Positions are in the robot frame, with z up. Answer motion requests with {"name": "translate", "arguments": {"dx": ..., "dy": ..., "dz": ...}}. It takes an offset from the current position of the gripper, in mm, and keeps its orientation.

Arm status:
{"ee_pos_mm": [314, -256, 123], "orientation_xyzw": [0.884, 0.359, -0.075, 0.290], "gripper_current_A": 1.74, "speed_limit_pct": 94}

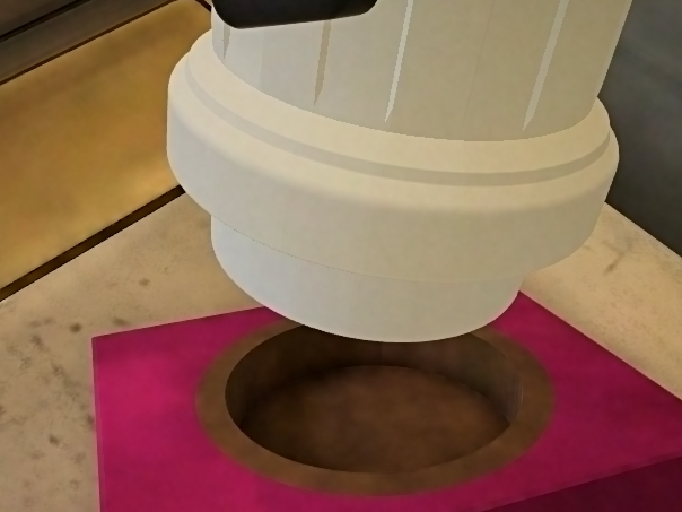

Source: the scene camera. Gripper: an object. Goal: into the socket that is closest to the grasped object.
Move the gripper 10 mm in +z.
{"name": "translate", "arguments": {"dx": 0, "dy": 0, "dz": 10}}
